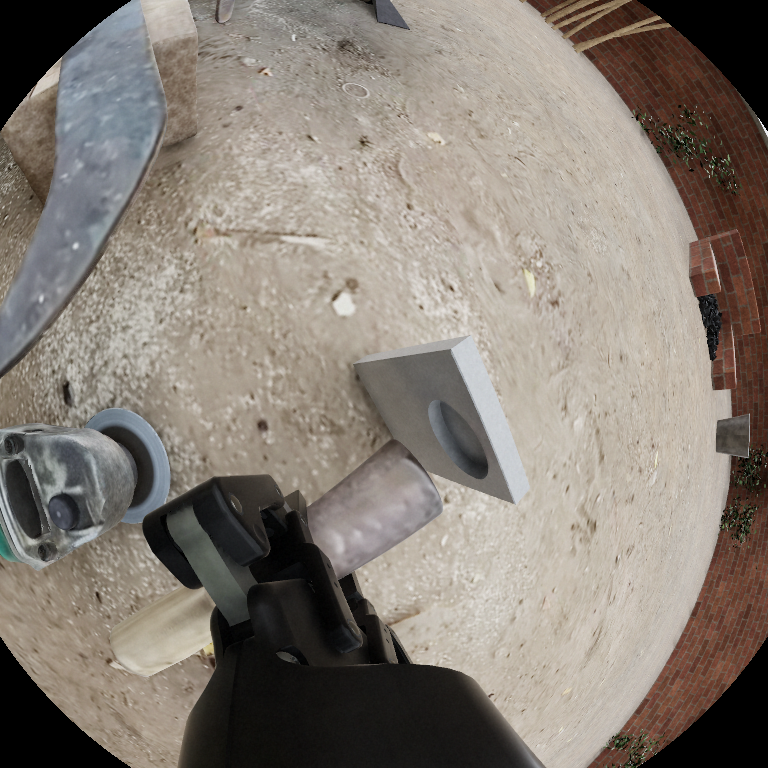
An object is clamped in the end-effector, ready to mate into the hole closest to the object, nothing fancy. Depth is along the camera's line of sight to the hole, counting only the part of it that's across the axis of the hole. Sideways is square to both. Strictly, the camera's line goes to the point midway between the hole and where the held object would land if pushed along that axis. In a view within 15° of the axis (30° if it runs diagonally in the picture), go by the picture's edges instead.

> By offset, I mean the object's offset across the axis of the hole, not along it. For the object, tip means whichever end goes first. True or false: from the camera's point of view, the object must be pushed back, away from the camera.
False
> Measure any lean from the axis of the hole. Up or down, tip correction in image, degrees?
Up 2°
